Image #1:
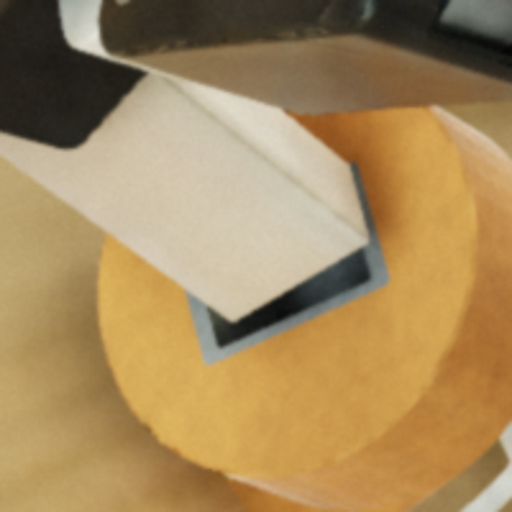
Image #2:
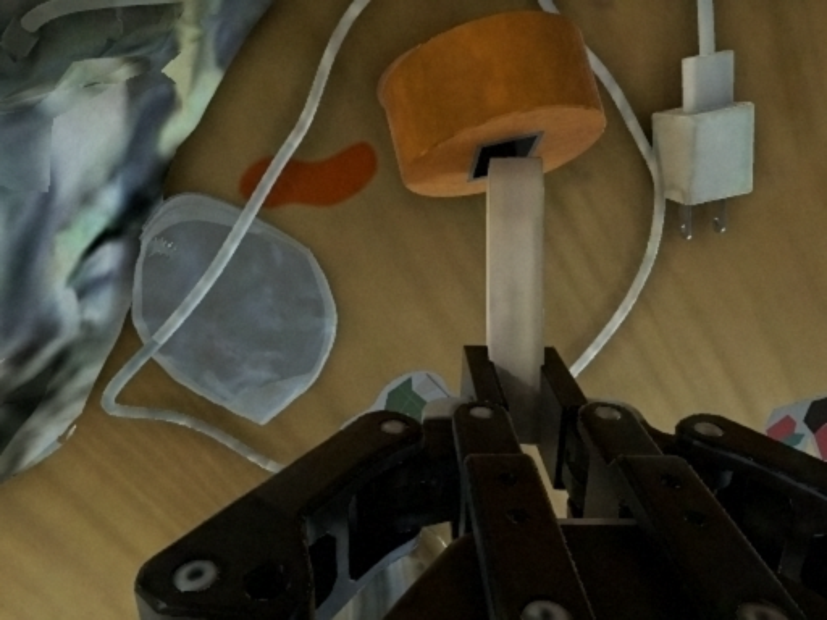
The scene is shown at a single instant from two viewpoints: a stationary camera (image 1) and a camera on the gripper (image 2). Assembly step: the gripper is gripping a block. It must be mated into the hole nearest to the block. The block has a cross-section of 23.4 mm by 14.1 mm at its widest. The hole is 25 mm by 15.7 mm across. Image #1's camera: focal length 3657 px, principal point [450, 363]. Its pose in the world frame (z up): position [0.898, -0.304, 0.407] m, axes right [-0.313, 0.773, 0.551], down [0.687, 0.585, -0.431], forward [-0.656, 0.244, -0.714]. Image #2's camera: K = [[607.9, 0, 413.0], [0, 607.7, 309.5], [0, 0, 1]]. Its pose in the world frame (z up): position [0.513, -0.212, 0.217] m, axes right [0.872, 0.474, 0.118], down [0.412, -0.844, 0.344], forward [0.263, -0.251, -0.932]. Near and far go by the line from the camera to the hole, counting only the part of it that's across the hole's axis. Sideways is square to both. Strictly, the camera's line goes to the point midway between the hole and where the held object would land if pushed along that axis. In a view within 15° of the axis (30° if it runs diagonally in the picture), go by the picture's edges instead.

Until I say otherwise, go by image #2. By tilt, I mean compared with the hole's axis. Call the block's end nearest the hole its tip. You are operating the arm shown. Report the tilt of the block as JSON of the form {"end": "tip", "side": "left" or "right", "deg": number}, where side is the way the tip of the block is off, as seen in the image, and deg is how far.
{"end": "tip", "side": "right", "deg": 14}
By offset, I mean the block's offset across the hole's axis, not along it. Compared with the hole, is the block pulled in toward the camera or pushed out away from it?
Pulled in
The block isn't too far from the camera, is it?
No, it isn't.
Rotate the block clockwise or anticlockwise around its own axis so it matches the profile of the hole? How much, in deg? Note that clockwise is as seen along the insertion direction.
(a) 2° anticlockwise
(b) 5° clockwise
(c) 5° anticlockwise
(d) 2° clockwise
b
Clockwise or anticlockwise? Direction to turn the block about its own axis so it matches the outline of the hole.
clockwise
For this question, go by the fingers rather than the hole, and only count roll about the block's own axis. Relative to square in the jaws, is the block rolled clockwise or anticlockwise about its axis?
anticlockwise
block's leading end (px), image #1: [291, 244]
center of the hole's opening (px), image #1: [280, 264]
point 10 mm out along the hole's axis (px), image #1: [245, 246]
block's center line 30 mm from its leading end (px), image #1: [163, 145]
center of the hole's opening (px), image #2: [502, 158]
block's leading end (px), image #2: [513, 170]
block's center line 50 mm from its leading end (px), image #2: [513, 347]
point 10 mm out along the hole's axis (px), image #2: [511, 190]
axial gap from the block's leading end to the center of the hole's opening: 5.8 mm
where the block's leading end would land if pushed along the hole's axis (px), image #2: [507, 151]
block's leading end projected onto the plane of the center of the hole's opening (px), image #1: [311, 254]
